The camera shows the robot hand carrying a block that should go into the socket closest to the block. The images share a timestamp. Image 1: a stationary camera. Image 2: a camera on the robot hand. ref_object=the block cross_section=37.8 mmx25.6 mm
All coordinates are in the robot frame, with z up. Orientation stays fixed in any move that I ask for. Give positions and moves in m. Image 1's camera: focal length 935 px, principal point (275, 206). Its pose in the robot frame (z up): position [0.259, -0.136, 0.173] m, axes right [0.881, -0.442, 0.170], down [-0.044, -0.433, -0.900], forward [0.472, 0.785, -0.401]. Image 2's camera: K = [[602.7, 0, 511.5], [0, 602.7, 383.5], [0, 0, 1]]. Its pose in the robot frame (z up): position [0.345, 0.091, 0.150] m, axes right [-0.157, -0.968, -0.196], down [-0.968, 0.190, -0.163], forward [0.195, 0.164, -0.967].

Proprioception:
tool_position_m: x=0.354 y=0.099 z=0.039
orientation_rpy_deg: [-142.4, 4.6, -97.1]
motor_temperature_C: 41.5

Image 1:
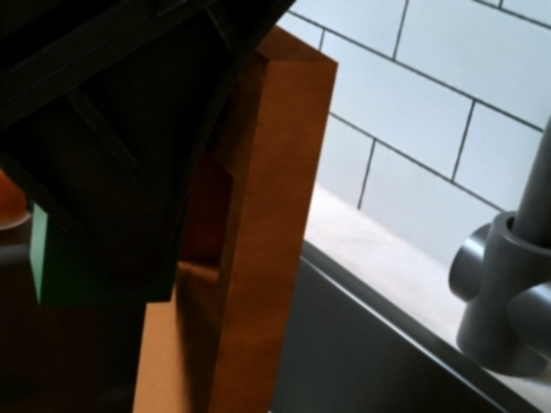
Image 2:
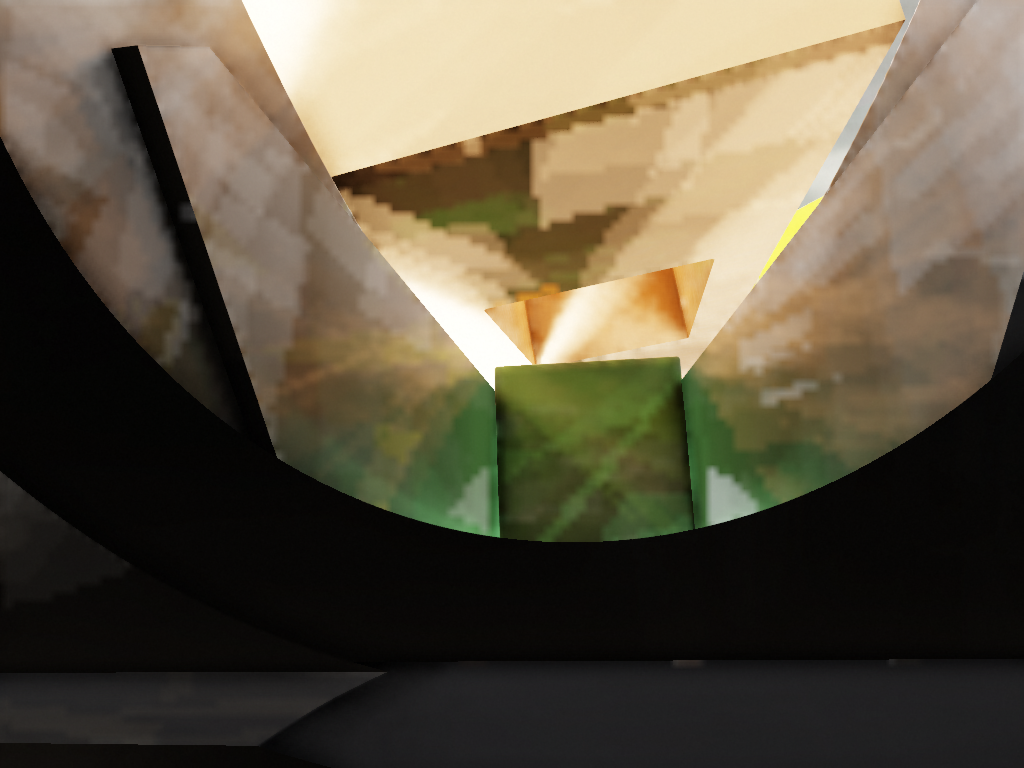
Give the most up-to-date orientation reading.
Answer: [-142.4, 4.6, -97.1]

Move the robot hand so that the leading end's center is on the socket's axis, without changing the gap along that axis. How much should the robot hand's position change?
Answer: x=0.000 y=-0.005 z=0.003
